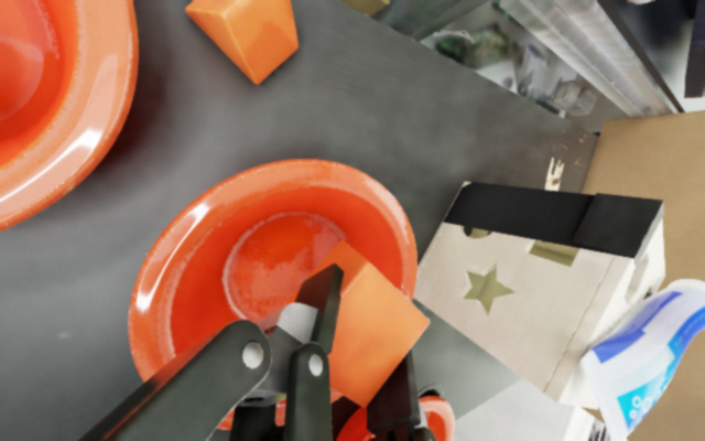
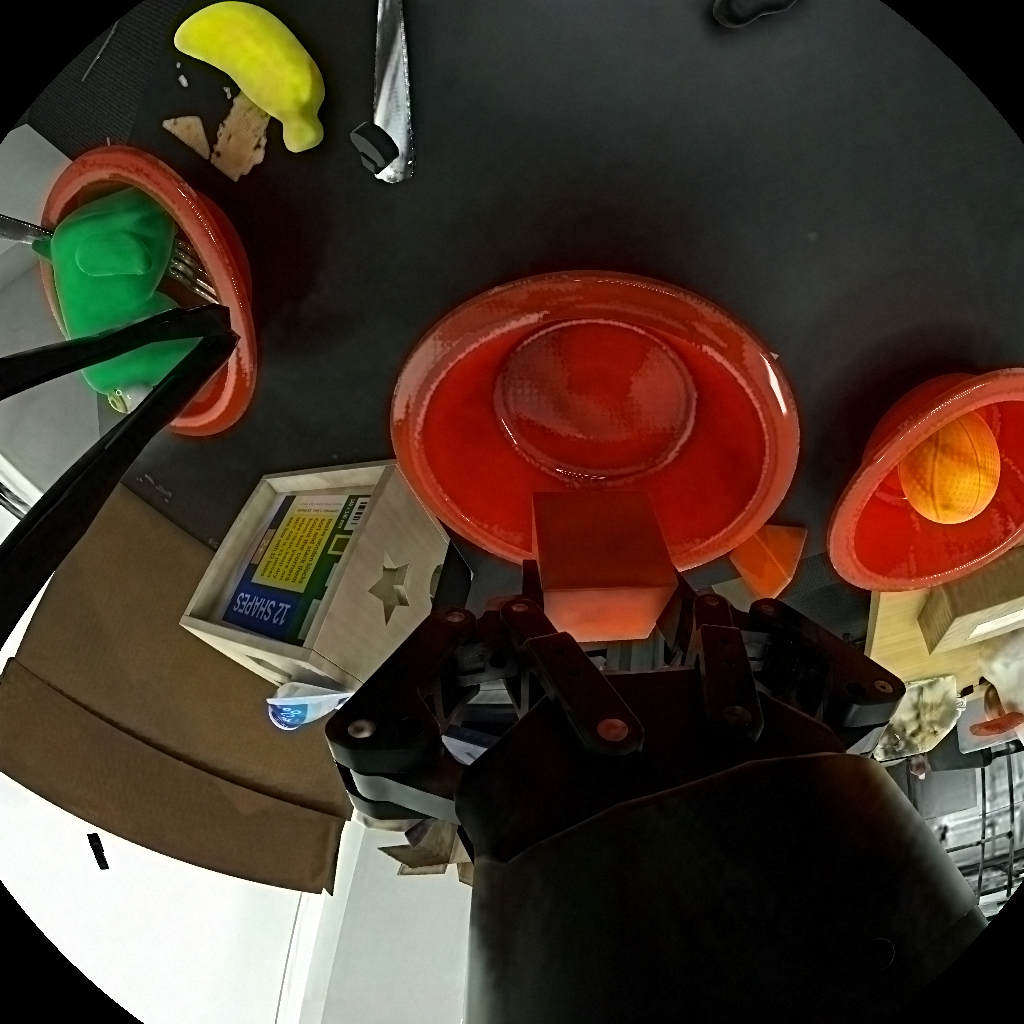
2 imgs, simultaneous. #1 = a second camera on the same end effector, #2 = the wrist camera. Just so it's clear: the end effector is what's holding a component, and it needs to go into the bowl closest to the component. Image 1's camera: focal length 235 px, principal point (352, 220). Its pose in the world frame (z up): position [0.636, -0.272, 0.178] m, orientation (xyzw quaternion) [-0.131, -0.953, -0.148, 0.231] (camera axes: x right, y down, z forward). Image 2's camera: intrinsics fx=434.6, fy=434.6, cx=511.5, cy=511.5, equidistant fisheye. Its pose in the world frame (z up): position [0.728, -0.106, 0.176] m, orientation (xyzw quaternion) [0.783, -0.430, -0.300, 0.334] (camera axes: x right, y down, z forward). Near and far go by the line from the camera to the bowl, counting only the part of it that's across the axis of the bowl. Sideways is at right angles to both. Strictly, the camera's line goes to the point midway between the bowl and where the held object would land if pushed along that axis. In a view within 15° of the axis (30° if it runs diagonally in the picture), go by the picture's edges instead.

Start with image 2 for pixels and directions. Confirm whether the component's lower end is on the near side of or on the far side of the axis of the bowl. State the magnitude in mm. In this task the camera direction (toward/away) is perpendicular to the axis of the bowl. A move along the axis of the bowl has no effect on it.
far side, 15 mm
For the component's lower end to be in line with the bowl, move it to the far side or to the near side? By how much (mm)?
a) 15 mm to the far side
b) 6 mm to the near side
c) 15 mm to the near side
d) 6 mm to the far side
c
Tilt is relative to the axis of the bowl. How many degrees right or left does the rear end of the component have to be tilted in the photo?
10.0° left.
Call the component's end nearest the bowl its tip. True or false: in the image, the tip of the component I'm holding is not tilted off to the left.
False
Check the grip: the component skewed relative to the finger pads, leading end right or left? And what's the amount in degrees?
left, 0.2 deg
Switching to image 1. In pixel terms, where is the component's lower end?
(340, 293)
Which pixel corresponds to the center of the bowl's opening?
(316, 303)
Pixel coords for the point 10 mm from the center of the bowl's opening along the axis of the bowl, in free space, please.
(322, 311)
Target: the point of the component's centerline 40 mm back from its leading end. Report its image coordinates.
(369, 329)
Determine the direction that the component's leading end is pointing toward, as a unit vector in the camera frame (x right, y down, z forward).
[-0.36, -0.12, 0.93]
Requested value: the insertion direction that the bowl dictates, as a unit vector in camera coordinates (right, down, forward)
[-0.48, -0.22, 0.85]
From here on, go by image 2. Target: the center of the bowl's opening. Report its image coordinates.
(588, 478)
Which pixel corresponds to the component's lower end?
(585, 525)
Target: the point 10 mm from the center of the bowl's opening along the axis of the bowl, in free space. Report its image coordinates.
(586, 496)
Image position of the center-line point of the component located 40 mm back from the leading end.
(594, 609)
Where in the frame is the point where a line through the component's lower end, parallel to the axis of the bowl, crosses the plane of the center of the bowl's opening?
(587, 502)
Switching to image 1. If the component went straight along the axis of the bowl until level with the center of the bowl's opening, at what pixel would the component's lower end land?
(331, 283)
